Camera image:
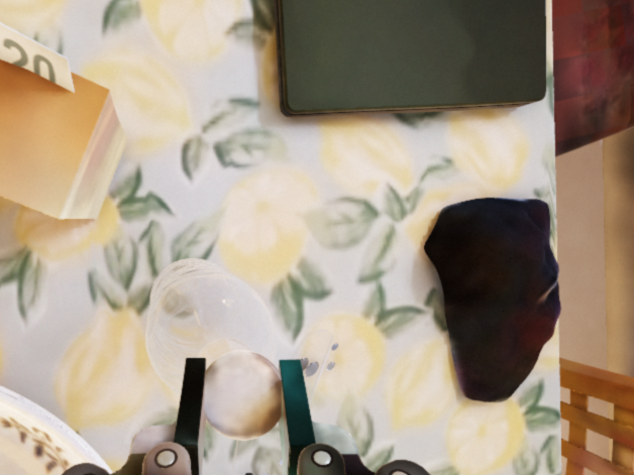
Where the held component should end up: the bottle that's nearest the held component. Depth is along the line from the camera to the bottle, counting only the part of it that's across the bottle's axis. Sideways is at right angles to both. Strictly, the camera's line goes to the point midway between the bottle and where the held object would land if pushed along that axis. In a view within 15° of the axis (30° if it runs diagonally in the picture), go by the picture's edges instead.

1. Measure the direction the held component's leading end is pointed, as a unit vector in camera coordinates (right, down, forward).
[-0.01, 0.15, 0.99]
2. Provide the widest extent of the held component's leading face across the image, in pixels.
83
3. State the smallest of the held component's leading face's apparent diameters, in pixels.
80
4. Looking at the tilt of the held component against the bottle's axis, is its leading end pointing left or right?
Right
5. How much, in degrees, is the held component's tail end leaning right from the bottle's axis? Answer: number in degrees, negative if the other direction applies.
-3
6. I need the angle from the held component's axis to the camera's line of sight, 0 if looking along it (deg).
7
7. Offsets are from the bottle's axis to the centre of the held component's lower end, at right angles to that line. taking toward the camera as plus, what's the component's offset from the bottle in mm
-4.2 mm
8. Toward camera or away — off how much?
4.2 mm away from the camera.
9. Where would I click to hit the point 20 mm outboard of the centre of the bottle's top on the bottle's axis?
(238,397)
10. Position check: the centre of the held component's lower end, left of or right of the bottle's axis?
Right
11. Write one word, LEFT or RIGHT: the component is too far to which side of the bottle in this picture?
RIGHT
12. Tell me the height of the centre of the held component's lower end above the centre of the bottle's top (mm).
5.8
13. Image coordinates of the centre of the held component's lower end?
(242,390)
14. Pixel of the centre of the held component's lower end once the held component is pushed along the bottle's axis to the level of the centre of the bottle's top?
(239,384)
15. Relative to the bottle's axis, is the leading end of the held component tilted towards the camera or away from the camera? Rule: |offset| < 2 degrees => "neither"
Away
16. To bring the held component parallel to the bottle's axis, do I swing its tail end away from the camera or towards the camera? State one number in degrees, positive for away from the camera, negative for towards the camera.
16
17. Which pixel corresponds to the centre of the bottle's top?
(229,377)
